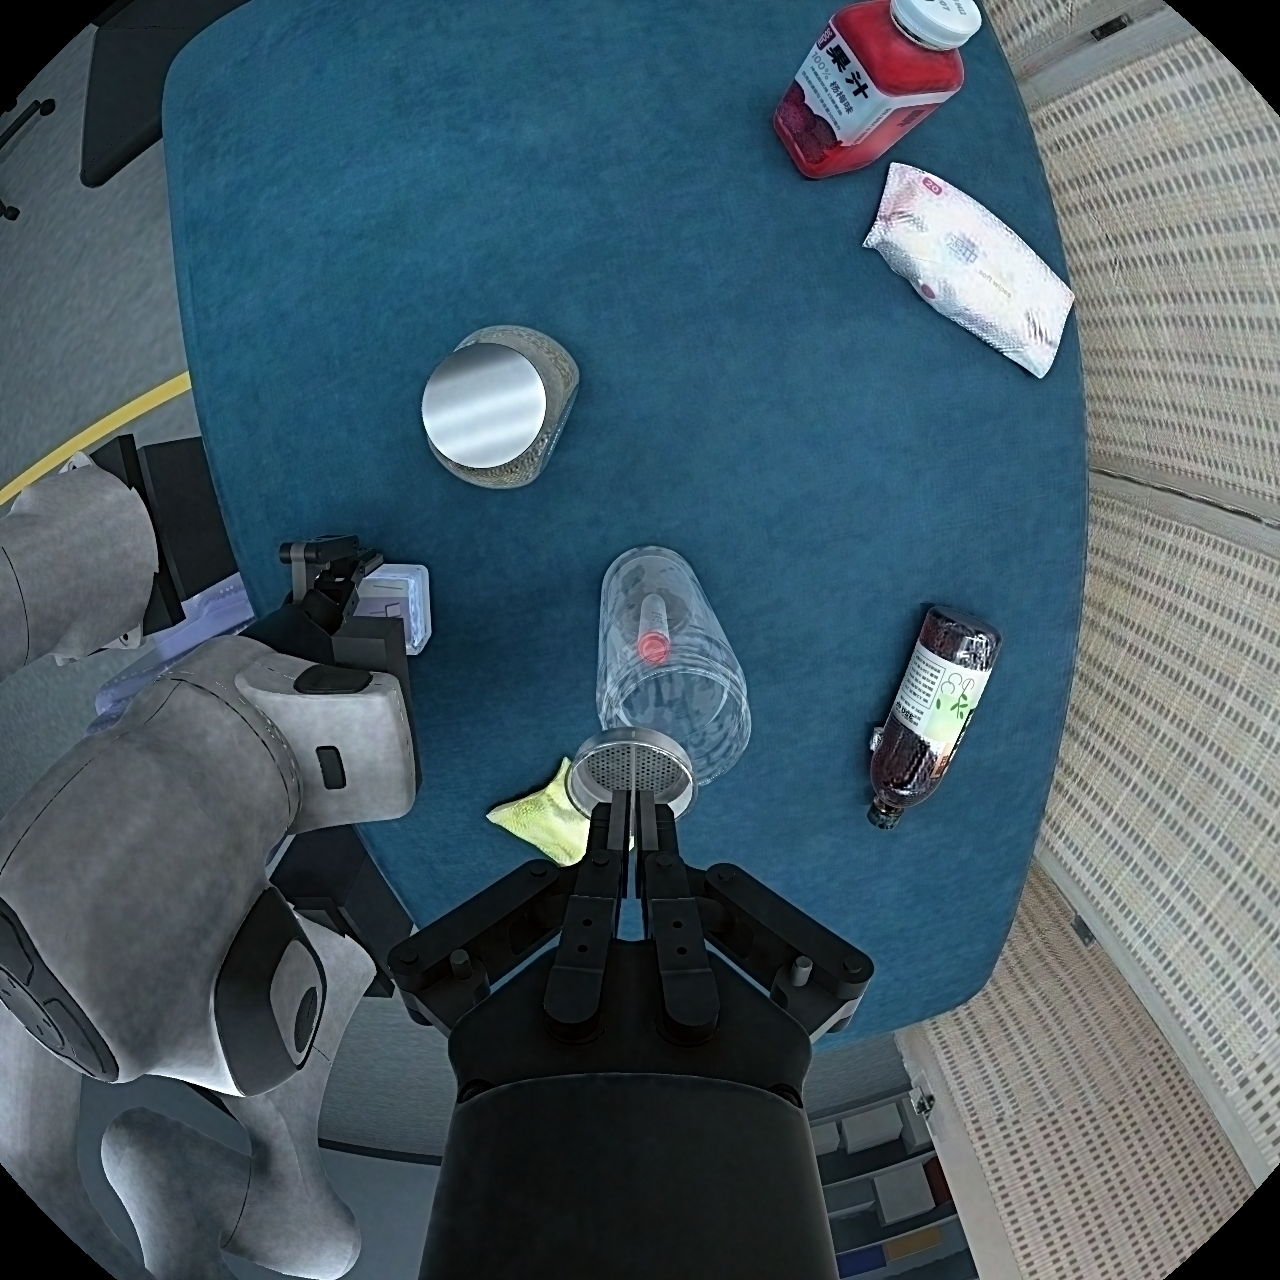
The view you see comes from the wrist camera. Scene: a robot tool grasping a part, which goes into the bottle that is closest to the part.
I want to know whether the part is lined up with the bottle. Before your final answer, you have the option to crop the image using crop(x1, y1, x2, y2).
crop(440, 590, 810, 960)
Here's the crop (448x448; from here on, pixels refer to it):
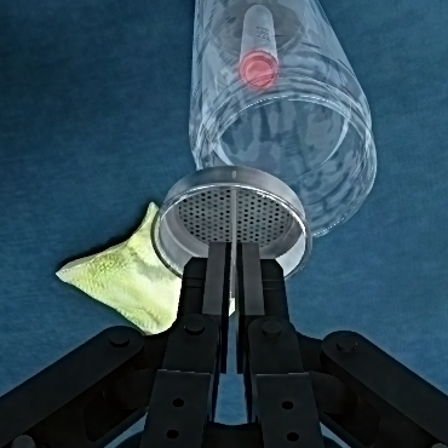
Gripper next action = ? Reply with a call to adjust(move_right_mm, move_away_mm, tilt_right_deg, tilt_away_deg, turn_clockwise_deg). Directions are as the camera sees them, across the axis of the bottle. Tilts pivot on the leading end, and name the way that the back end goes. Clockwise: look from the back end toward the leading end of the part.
adjust(19.7, -8.6, 7, -9, 0)
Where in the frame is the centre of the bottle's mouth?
(289, 173)
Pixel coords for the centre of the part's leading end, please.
(233, 213)
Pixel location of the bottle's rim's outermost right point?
(369, 162)
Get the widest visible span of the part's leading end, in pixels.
134
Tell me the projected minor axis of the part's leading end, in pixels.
94
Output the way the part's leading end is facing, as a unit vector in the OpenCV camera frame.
[0.06, -0.53, 0.85]
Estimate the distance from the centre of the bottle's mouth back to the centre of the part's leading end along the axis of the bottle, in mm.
6
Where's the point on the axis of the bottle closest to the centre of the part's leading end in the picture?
(291, 184)
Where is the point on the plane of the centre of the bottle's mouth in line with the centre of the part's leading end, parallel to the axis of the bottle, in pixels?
(233, 203)
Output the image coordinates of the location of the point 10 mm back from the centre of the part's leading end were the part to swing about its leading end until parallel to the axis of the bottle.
(235, 231)
